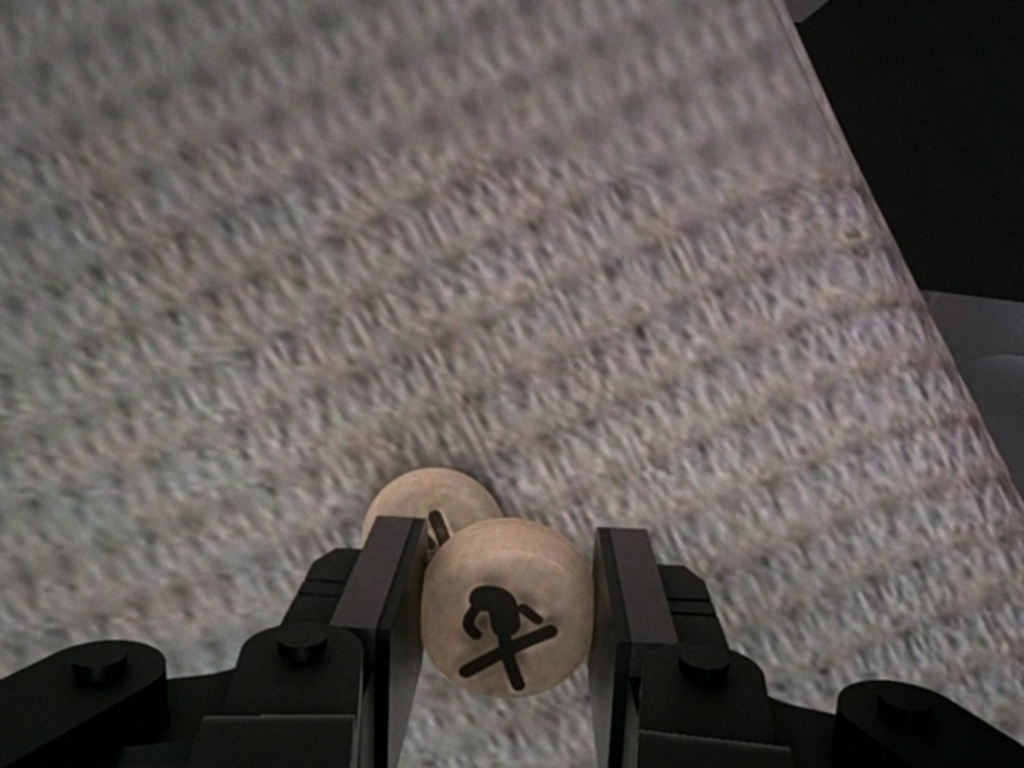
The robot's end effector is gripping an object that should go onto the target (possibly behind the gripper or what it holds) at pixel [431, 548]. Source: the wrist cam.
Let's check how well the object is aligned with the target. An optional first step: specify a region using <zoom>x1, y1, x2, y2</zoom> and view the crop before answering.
<zoom>290, 248, 810, 768</zoom>
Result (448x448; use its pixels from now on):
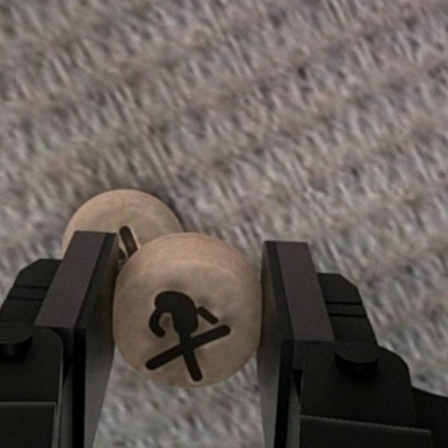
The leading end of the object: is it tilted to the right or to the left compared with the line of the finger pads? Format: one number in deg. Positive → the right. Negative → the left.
0
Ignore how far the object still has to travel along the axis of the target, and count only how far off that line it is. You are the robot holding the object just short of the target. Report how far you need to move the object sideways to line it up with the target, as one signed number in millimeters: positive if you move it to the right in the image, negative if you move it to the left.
-13.0 mm
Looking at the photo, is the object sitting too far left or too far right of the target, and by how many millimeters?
Too far right, 13.0 mm
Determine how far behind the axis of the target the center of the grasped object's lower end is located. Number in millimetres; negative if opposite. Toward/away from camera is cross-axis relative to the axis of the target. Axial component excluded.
-5.2
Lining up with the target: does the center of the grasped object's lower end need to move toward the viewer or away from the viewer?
Away
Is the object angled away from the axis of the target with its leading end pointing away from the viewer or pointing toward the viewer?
Toward
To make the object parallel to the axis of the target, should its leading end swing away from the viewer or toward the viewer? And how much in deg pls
15 deg away
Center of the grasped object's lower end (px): (188, 292)
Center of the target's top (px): (121, 258)
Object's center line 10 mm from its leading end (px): (186, 326)
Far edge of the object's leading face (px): (175, 351)
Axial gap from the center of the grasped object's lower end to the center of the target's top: 29.6 mm
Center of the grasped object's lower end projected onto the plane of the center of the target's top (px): (191, 246)
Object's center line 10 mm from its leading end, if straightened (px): (187, 311)
